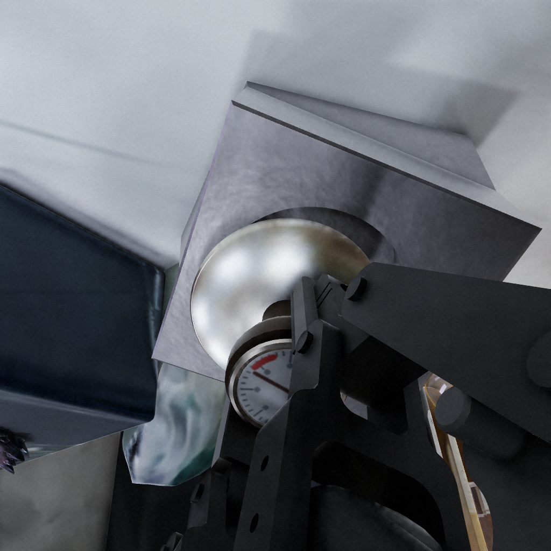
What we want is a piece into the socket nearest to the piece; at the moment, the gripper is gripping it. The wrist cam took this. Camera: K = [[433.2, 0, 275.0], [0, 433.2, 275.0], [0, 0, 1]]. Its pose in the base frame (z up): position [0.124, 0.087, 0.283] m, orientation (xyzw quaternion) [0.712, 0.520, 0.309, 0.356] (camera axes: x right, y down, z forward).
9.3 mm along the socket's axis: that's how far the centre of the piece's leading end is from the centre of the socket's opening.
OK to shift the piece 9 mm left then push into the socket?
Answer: No. That move goes the wrong way. Swing the piece's back end 2.7° left and 5.1° farther from the camera, pivoting on its leading end. Move the piece 9 mm right. Then slide it straight in.

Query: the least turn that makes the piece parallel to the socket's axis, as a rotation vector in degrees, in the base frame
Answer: [4, 4, 2]

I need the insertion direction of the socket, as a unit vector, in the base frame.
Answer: [0.48, 0.00, -0.88]

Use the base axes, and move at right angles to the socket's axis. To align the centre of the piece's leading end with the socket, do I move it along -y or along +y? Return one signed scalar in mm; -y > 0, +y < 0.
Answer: -8
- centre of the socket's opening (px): (308, 298)
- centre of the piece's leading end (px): (286, 310)
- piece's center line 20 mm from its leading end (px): (286, 338)
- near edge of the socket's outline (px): (313, 206)
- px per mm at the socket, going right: 2.5
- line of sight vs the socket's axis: 31.7°
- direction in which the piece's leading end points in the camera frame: [0.02, -0.40, 0.91]
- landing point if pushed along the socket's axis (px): (287, 297)
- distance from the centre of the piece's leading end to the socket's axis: 9 mm
